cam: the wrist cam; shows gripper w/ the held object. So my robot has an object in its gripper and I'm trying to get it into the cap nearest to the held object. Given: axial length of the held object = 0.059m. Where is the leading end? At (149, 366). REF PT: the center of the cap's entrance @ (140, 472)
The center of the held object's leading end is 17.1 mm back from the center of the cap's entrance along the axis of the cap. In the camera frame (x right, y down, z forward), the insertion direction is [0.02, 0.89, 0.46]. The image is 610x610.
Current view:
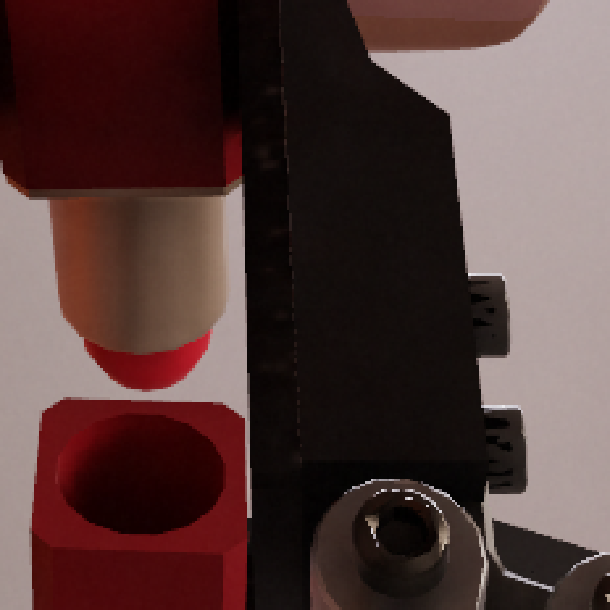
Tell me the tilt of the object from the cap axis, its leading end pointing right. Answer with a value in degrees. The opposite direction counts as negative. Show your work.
Leading end at (149, 366)
30 mm back along its center line: (130, 114)
If it were straight, that would be at (150, 95)
The difference has a component of 20.1 px left
At about 11.68 px/mm, that's 20.1 / 11.68 = 1.7 mm
Its back end leans asin(1.7 / 30) = 3° that way, so its leading end points right
Answer: 3

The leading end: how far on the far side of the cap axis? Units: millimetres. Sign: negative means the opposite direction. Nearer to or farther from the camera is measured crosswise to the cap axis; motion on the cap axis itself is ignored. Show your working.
Leading end at (149, 366), cap at (140, 472)
Gap along the axis ≈ 17.1 mm
Pushed straight in, it lands at (149, 504)
Its miss has a component of 32.5 px towards the camera
Scale that way ≈ 7.42 px/mm
Offset = 32.5 / 7.42 = 4.4 mm
Answer: -4.4

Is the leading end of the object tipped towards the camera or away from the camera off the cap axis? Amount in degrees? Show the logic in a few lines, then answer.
If it were straight, the object would be seen about 49° from end-on
It's seen about 44° from end-on
Its back end leans 49 - 44 = 5° towards the camera, so its leading end points away from the camera
Answer: away, 5°

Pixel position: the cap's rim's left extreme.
(55, 470)

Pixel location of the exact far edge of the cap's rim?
(141, 413)

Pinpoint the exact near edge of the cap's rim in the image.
(140, 535)

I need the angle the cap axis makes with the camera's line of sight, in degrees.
47°

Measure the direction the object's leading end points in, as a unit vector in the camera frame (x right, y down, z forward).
[0.08, 0.84, 0.53]
